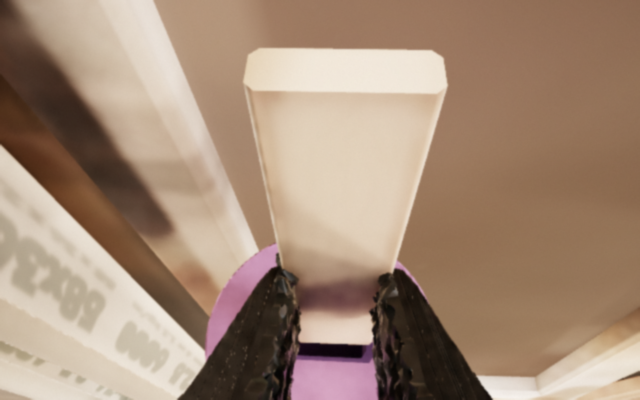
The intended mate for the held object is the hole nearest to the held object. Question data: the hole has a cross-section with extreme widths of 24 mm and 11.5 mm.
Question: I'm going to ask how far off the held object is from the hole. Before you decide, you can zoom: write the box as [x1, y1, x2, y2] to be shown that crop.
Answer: [210, 160, 450, 400]
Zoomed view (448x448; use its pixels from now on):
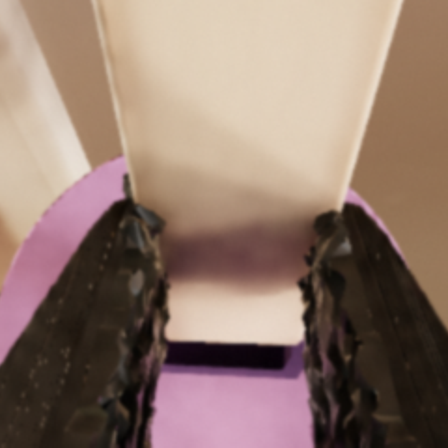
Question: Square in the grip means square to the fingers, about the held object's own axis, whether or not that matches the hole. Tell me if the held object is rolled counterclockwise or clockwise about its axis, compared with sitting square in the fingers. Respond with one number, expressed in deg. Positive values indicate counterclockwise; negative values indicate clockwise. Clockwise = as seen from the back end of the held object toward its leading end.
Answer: -1
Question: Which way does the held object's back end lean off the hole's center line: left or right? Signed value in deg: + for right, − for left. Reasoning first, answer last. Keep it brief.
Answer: Leading end at [232, 320]
50 mm back along its center line: [240, 133]
If it were straight, that would be at [230, 133]
The difference has a component of 10.0 px right
At about 12.68 px/mm, that's 10.0 / 12.68 = 0.8 mm
Its back end leans asin(0.8 / 50) = 1° that way, so its leading end points left
Answer: 1
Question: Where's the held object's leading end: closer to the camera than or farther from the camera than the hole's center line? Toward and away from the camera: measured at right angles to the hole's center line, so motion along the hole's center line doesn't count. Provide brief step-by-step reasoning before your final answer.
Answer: Leading end at [232, 320], hole at [206, 324]
Gap along the axis ≈ 11.2 mm
Pushed straight in, it lands at [233, 344]
Its miss has a component of 21.3 px closer to the camera
Scale that way ≈ 7.19 px/mm
Offset = 21.3 / 7.19 = 3.0 mm
Answer: closer
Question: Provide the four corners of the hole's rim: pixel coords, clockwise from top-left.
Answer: [126, 281], [291, 288], [291, 370], [117, 362]
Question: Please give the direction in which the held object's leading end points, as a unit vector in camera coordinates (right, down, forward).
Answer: [0.02, 0.54, 0.84]
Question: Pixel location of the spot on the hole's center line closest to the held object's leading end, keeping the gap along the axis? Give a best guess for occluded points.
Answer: [203, 299]
